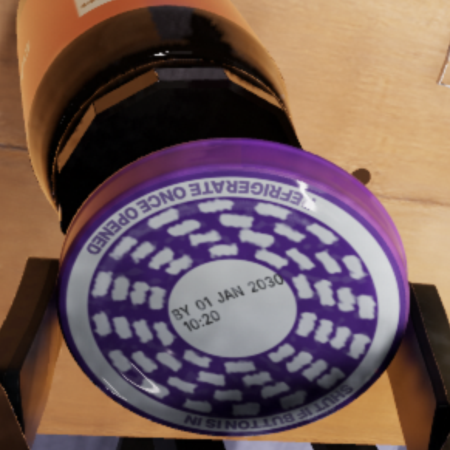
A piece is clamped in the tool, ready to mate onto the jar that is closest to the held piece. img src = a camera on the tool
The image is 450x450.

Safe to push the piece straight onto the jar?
Not yet. Tilt the piece's back end 14° right, pivoting on its leading end. Move the piece 1.8 mm left and 3.5 mm to the far side. Then slide it straight on.
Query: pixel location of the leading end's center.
[232, 286]
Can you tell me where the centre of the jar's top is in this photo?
[187, 195]
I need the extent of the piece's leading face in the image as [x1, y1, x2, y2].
[59, 136, 407, 408]
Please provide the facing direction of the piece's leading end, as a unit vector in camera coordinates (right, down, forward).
[0.02, -0.54, 0.84]
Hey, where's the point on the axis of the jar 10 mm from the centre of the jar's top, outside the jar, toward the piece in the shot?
[195, 217]
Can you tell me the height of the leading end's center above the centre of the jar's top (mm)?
42.6 mm
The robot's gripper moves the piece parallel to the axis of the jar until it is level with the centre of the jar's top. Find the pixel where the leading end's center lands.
[189, 181]
